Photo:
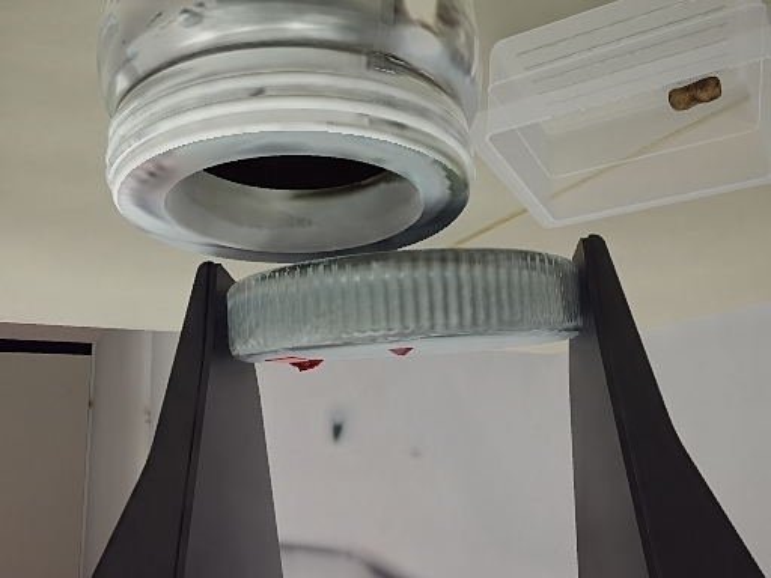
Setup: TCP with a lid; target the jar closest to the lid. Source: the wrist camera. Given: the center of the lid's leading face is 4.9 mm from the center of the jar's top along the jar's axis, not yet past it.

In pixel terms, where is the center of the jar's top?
[297, 212]

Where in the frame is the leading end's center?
[401, 281]

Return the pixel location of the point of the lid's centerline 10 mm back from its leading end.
[406, 346]

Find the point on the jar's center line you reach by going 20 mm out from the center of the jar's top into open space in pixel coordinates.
[300, 365]

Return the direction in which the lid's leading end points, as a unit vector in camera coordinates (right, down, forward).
[-0.07, -0.99, 0.14]

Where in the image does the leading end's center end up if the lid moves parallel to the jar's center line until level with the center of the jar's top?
[399, 251]

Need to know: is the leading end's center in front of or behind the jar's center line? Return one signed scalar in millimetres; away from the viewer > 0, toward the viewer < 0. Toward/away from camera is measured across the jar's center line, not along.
18.0

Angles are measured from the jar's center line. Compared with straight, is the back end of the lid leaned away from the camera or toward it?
Away from the camera

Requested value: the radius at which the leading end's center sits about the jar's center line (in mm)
22.9 mm
